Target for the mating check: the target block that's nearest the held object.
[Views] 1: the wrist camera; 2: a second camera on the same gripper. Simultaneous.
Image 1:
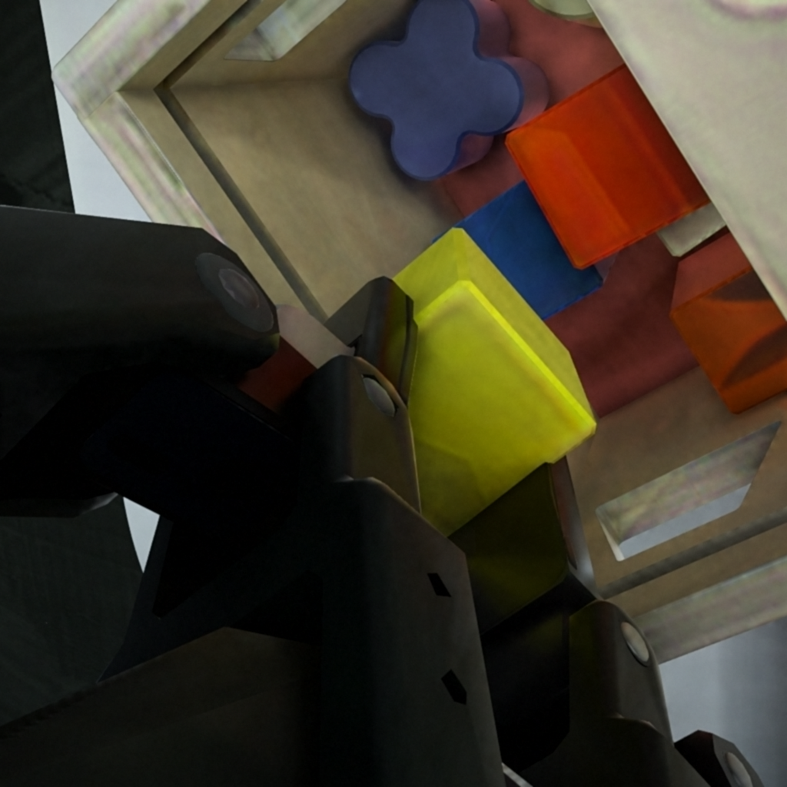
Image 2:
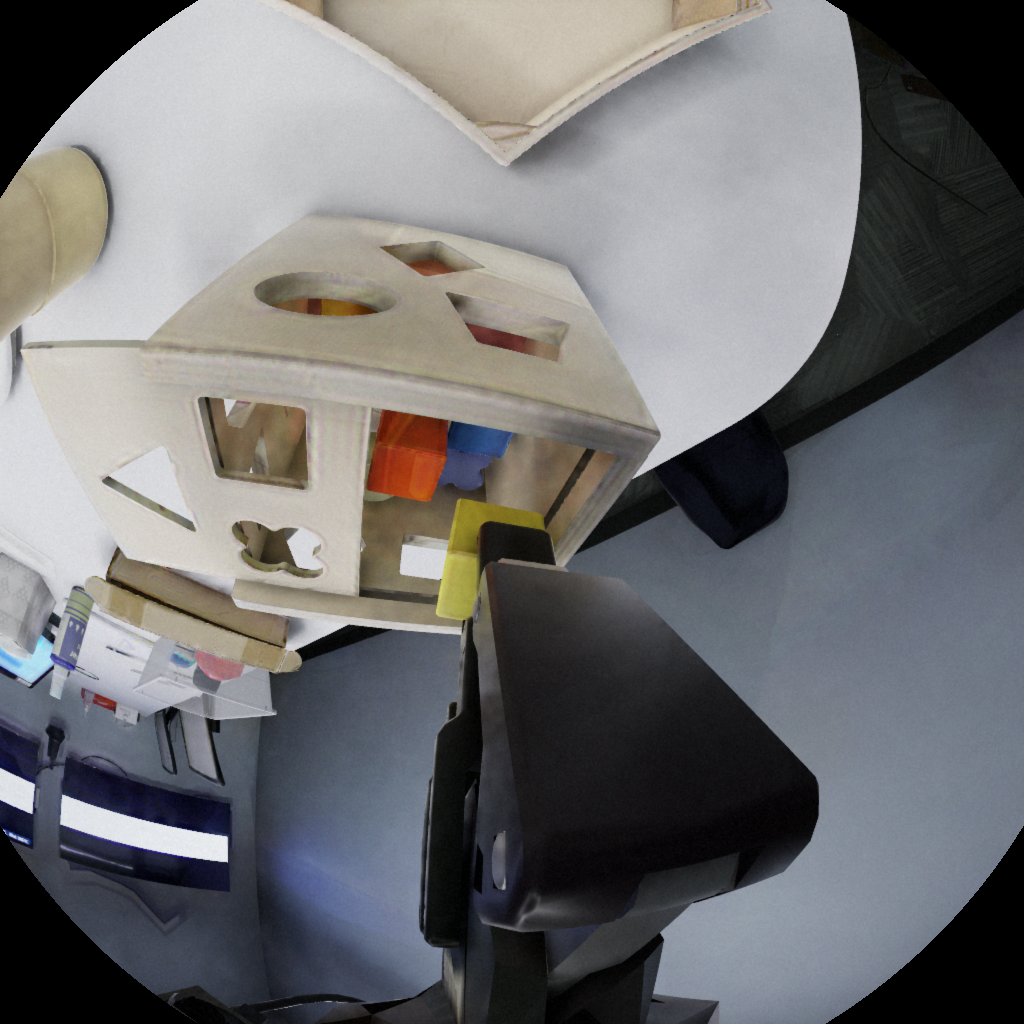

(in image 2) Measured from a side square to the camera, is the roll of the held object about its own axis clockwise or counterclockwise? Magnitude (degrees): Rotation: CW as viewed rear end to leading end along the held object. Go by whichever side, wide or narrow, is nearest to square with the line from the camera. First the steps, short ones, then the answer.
Across its leading end, its midline runs from (451, 530) to (532, 545)
Square to the camera, that would run from (450, 535) to (533, 540)
So it's rolled about 9° clockwise
Answer: clockwise, 9 degrees
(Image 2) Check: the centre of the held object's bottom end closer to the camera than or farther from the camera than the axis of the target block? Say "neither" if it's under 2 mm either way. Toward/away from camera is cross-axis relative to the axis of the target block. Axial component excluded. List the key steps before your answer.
Image 2: leading end at (492, 538), target block at (481, 431)
Image 1: leading end at (446, 346), target block at (514, 263)
Let g be the gap along the axis, d the offset away from image 2's camera, and s the offset to the right in image 2
s ≈ 1.6 mm
In image 2 it looks 38.0 mm out along the axis: 0.65 g + 0.76 d = 38.0
In image 1 it looks 1.4 mm across the axis (right is positive): -1.0 d + 0.1 s = 1.4
Solving: g = 59.9 mm, d = -1.2 mm
Answer: neither
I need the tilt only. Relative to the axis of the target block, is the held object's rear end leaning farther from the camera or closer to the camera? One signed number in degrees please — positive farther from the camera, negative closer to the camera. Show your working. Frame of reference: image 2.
If it were straight, the held object would be seen about 56° from end-on
It's seen about 39° from end-on
Its rear end leans 56 - 39 = 17° closer to the camera, so its leading end points farther from the camera
Answer: -17
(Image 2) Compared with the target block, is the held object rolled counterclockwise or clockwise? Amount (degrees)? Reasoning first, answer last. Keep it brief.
Across its leading end, its midline runs from (451, 530) to (532, 545)
Matched to the target block, that would run from (451, 527) to (531, 548)
So it's rolled about 5° counterclockwise
Answer: counterclockwise, 5 degrees
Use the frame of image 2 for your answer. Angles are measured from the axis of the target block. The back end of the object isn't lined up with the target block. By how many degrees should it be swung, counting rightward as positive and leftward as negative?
+5°
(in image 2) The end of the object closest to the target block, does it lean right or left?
It leans right.
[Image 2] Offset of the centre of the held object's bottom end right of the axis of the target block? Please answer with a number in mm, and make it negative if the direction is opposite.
1.6
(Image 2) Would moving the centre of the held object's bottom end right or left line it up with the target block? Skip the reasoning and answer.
left
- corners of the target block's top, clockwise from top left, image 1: (427, 242), (535, 171), (606, 285), (495, 349)
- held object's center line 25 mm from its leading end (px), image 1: (451, 412)
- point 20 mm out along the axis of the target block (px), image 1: (496, 282)
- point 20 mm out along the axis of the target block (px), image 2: (483, 462)
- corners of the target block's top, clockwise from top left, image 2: (458, 400), (523, 414), (501, 459), (442, 448)
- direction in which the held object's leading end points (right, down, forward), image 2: [0.00, -0.58, 0.81]
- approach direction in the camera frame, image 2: [-0.09, -0.78, 0.61]
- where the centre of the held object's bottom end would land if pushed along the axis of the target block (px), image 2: (485, 429)
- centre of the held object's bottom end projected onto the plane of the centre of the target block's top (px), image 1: (515, 272)
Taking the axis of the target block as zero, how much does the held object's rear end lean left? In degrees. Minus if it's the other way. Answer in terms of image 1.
-16
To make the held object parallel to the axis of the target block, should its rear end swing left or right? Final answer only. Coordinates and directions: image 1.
left
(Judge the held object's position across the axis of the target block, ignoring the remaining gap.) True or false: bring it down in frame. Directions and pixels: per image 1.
False
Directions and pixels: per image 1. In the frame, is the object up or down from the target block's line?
It's down from the line in the frame.
